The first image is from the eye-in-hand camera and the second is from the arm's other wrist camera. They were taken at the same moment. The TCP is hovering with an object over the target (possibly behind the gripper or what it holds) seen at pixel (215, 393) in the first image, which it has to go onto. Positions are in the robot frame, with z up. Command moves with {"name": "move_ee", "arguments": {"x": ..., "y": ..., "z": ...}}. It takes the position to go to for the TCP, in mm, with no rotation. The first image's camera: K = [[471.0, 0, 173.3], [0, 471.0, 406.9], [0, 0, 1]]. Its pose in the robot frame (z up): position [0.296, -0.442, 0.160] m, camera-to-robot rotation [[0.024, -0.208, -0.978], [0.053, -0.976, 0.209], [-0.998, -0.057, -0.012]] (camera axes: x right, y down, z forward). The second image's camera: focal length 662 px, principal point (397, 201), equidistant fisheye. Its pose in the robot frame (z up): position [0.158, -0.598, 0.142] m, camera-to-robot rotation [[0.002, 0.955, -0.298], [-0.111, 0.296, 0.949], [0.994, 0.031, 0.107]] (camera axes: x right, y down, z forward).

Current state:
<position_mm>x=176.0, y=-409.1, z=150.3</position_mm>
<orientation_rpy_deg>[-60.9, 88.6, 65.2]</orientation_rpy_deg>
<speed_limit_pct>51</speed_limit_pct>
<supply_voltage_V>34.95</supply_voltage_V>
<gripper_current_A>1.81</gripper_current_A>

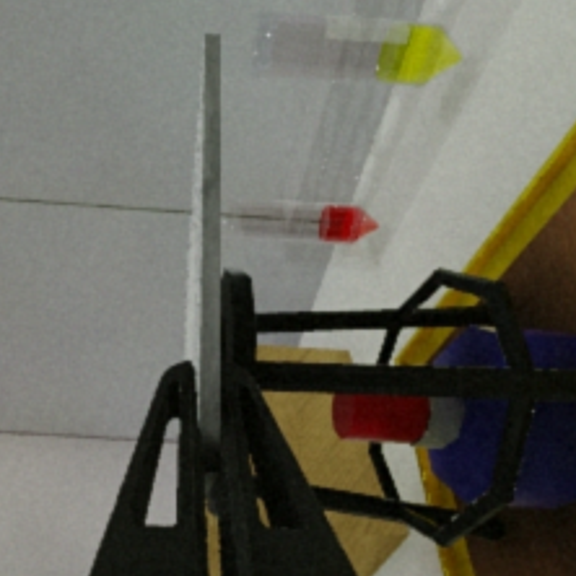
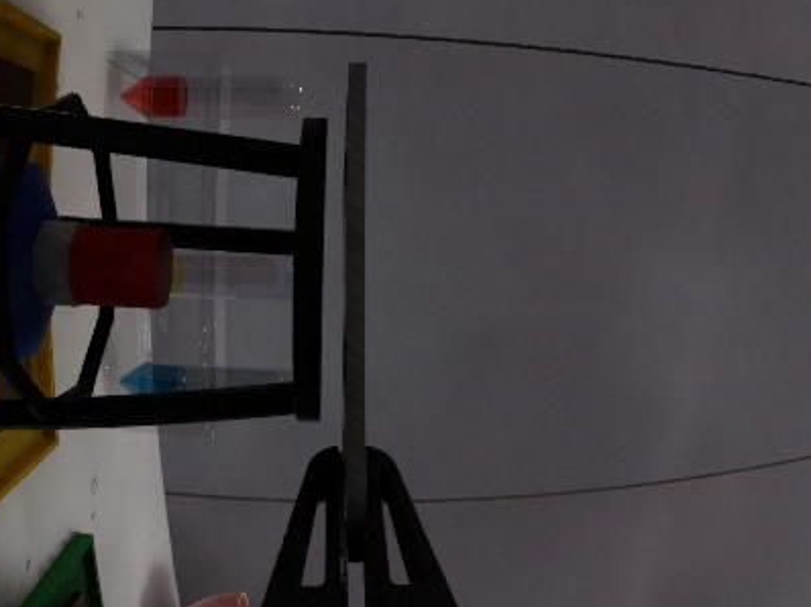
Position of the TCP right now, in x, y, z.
x=176.0, y=-409.1, z=150.3

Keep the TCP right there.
{"name": "move_ee", "arguments": {"x": 176.0, "y": -409.1, "z": 150.3}}
